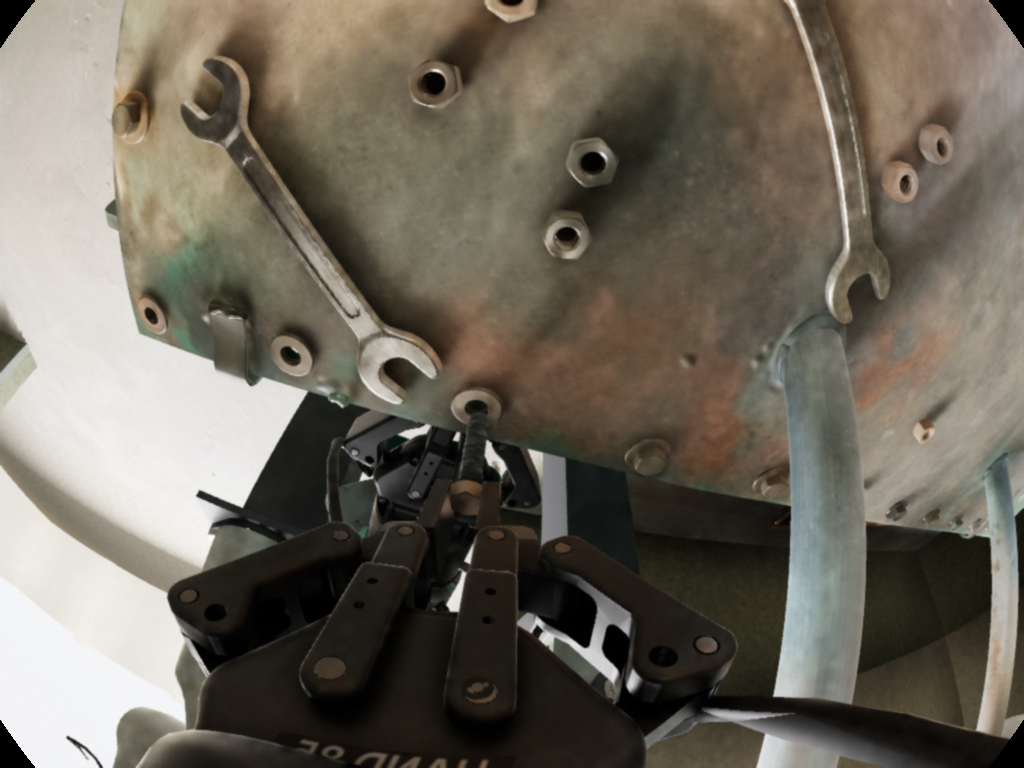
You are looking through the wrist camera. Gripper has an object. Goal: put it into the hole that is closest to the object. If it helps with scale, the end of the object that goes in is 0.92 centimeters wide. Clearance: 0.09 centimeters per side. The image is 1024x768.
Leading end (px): [479, 418]
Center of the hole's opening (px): [476, 408]
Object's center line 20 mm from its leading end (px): [474, 452]
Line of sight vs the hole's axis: 43°
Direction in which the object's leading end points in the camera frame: [0.05, -0.64, 0.77]
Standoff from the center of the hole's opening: 0.3 cm
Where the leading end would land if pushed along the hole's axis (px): [479, 413]

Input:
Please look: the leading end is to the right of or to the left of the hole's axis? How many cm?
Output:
0.2 cm right

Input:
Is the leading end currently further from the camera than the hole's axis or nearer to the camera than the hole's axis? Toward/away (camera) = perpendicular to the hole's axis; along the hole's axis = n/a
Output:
Further

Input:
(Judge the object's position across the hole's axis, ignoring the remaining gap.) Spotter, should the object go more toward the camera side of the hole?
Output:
Yes

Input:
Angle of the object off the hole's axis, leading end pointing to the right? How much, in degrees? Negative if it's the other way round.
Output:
-1

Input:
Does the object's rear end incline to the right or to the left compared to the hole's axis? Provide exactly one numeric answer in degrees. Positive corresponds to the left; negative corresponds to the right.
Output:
-1

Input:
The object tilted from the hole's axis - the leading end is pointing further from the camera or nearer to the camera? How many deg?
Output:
1° nearer
